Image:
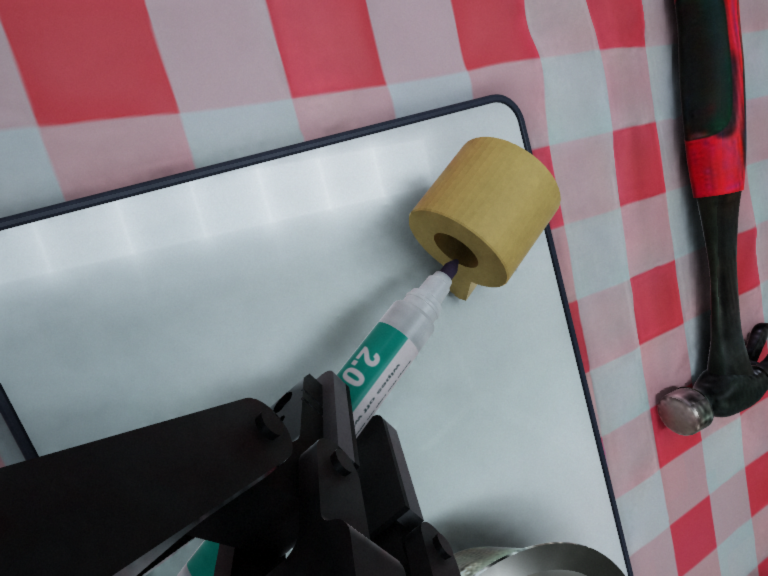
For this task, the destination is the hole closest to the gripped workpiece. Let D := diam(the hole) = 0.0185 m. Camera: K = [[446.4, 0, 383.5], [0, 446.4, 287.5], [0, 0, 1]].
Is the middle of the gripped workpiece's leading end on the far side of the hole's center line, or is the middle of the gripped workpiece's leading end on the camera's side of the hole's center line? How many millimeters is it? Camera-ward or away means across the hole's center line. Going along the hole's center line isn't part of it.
far side, 0.2 mm
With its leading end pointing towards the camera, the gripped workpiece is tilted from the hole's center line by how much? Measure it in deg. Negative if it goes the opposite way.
-9
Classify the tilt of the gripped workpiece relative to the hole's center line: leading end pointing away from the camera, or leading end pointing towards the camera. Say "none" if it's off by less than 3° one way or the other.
away
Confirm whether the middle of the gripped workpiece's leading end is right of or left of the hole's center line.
right
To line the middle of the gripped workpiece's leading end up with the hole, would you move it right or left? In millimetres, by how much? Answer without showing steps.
left, 2.4 mm
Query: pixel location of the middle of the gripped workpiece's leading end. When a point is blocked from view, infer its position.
(457, 260)
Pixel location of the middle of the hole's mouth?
(455, 250)
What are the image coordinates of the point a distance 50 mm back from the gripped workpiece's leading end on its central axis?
(371, 373)
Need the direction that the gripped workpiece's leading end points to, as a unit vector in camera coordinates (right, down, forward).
[0.59, -0.72, 0.36]
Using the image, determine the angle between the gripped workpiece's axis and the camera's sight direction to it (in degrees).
60°
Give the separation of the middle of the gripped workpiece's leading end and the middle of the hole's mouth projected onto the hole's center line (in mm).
2.4 mm
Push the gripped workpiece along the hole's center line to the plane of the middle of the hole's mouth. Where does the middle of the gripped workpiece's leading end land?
(461, 254)
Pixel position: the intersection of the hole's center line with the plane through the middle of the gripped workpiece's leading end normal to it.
(451, 255)
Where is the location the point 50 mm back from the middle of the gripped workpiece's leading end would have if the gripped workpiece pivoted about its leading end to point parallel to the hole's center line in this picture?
(371, 376)
